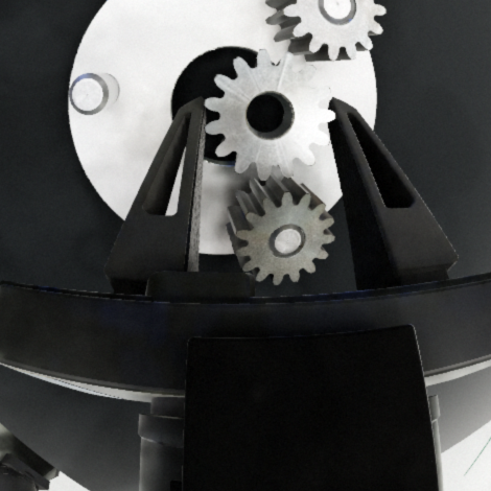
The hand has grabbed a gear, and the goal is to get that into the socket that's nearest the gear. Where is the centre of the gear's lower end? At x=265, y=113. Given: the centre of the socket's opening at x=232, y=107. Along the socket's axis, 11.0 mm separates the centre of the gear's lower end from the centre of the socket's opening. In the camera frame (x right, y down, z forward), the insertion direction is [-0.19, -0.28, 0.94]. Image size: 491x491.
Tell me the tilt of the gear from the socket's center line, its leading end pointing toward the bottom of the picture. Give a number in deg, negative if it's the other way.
6

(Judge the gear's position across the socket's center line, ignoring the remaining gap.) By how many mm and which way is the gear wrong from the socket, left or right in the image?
11.3 mm right

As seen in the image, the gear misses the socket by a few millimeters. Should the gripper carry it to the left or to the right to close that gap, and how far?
To the left, 11.3 mm

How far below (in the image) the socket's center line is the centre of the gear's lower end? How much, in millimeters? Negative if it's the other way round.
1.6

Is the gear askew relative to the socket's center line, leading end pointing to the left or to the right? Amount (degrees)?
11° right

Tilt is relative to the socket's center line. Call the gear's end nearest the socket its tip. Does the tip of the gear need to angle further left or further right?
Further left

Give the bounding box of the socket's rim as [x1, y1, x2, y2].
[171, 46, 290, 165]

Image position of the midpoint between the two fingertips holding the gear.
x=267, y=103

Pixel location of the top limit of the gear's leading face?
x=265, y=59

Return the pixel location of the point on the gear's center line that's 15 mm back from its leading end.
x=267, y=114

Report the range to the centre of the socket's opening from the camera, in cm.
14.3 cm

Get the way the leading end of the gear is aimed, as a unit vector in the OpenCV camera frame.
[0.00, -0.19, 0.98]

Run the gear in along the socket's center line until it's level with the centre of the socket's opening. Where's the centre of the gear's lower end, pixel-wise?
x=258, y=110

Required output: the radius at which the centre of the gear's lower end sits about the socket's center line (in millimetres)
11.4
